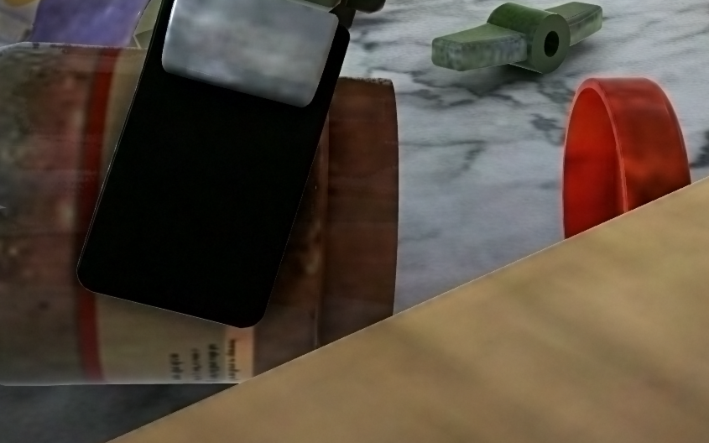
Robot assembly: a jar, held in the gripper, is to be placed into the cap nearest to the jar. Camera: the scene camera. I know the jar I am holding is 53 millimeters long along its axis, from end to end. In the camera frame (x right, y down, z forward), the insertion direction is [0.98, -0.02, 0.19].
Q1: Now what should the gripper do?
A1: Swing the jar's rear end 3° toward the bottom of the picture, pivoting on its leading end. Shift the jar 0.6 mm toward the bottom of the picture and 14.4 mm further from the camera. Then guide it straight in.
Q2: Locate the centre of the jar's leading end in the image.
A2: (384, 219)
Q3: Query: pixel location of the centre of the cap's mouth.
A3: (591, 216)
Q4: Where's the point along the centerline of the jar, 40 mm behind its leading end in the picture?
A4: (82, 214)
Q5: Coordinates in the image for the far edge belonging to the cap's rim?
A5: (563, 216)
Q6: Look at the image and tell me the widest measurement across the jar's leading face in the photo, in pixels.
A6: 285 px
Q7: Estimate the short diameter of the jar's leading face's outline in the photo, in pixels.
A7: 25 px
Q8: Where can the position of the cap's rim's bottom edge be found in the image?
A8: (596, 347)
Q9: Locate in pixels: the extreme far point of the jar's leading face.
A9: (373, 220)
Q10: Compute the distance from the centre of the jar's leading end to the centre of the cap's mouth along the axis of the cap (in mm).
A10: 32.9 mm
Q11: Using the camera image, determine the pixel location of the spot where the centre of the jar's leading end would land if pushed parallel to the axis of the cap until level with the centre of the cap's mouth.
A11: (613, 211)
